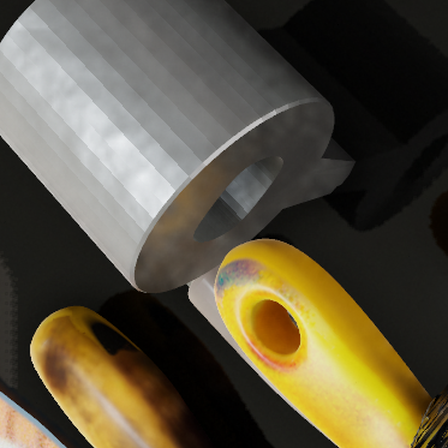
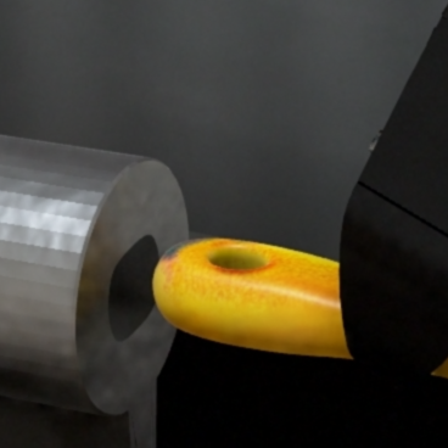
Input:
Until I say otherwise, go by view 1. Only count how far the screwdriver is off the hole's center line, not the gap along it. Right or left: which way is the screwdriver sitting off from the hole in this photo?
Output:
left
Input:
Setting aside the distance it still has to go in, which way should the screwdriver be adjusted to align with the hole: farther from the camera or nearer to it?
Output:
Farther
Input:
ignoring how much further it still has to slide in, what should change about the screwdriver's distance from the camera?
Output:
make it farther
